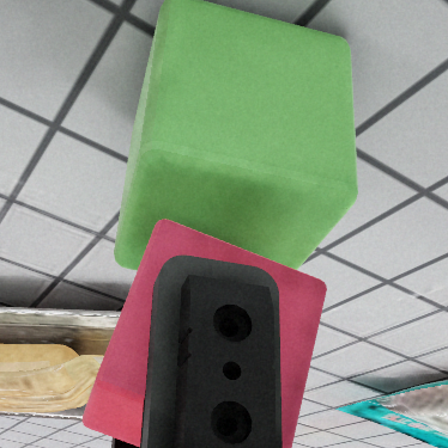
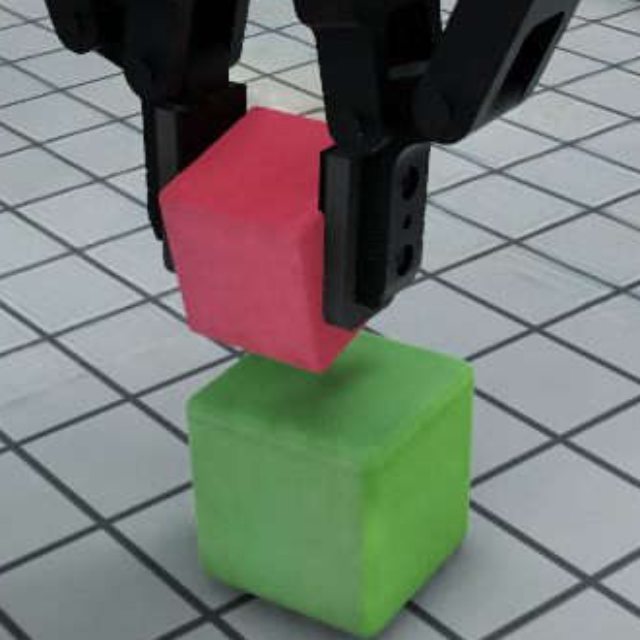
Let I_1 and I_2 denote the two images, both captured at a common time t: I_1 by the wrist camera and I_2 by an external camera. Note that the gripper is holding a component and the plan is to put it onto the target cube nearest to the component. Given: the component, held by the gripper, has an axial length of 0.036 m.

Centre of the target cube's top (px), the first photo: [220, 240]
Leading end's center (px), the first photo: [220, 285]
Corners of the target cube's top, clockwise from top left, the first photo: [145, 156], [358, 202], [274, 299], [114, 269]
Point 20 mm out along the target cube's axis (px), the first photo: [216, 313]
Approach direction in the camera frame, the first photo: [0.10, -0.91, 0.41]
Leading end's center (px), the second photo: [298, 305]
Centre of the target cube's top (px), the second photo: [331, 377]
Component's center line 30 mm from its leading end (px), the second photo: [279, 190]
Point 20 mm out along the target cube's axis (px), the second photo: [329, 297]
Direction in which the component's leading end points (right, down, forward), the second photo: [0.13, 0.67, 0.73]
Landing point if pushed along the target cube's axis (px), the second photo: [300, 372]
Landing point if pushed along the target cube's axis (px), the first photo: [224, 222]

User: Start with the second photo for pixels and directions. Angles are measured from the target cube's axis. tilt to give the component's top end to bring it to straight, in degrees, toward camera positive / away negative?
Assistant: -11°

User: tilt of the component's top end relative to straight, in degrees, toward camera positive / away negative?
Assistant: +11°

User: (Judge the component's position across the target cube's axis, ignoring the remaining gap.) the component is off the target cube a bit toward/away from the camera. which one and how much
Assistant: away, 2.8 mm

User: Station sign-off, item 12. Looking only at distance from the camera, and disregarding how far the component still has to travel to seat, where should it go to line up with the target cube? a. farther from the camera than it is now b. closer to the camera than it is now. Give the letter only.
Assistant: b

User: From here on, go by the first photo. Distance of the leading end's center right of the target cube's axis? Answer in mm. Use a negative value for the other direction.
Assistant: 0.5
